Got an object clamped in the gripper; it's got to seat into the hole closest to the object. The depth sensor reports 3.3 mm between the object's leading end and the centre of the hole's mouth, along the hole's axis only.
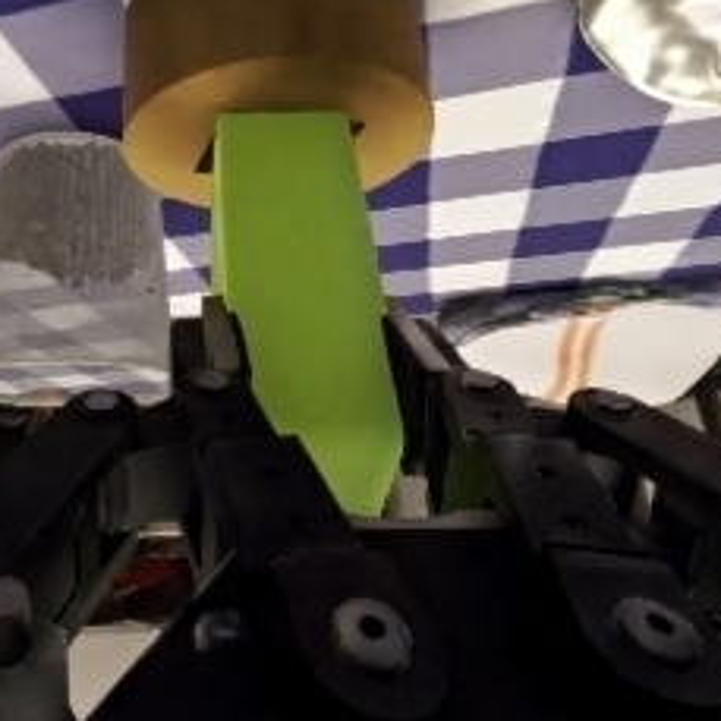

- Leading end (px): x=274, y=147
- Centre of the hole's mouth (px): x=275, y=149
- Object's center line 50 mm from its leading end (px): x=294, y=317
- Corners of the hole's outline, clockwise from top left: x=225, y=108, x=367, y=123, x=315, y=183, x=192, y=172
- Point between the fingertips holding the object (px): x=291, y=335
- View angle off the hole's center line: 61 degrees
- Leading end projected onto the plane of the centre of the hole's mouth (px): x=274, y=136
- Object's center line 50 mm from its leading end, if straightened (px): x=288, y=333

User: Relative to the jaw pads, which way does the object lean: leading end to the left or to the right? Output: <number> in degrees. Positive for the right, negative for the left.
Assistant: 0

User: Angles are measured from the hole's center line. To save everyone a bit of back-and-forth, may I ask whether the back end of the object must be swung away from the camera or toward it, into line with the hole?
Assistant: Away

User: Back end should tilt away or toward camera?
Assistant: away

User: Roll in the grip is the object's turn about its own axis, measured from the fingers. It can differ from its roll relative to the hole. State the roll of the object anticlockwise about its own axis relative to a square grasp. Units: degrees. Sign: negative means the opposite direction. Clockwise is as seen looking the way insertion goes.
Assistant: 1

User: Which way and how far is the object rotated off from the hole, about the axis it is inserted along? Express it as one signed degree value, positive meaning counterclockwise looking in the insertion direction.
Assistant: +11°

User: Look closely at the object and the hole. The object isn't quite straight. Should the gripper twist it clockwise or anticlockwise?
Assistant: clockwise

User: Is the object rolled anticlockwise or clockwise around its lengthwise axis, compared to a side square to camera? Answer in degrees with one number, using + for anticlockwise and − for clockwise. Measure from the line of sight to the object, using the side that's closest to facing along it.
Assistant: -12

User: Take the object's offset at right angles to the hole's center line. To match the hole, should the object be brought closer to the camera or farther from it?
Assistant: Farther
